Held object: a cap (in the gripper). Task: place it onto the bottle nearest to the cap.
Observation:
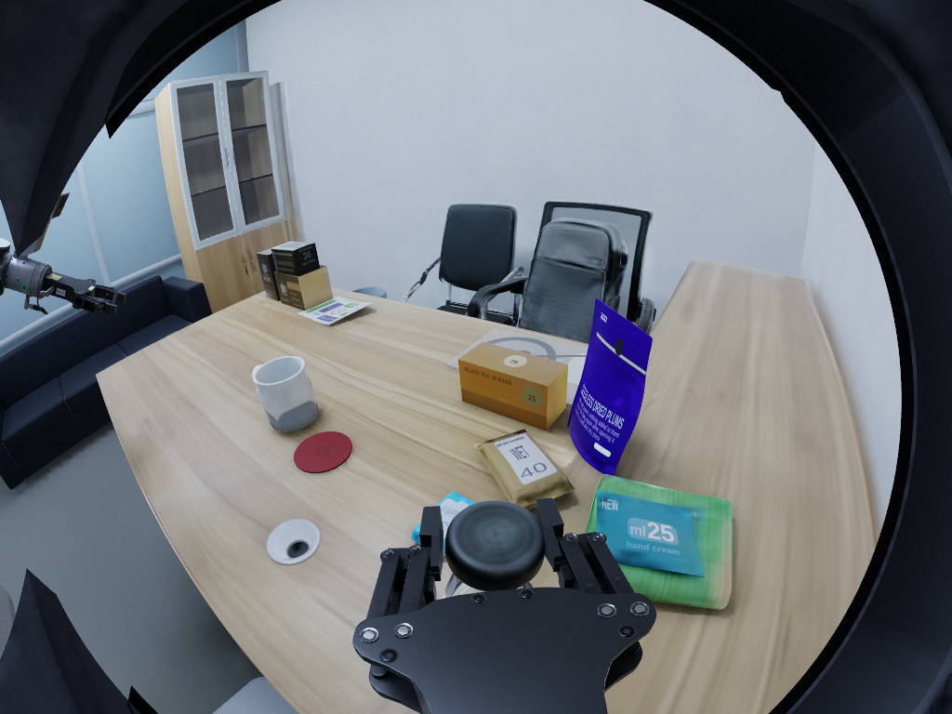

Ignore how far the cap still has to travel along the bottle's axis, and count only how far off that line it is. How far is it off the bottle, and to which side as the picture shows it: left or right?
5.2 mm to the right
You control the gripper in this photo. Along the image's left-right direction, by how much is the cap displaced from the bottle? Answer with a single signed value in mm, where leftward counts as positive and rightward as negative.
-5.2 mm
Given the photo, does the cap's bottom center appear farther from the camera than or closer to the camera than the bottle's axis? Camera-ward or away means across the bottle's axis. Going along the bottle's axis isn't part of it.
farther
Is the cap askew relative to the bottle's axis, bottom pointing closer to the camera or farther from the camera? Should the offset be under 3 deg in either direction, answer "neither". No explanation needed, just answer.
neither
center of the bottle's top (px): (485, 590)
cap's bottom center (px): (495, 551)
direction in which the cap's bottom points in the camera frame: [-0.01, 0.88, 0.48]
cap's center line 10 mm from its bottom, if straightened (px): (494, 538)
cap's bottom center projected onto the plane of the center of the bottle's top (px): (496, 570)
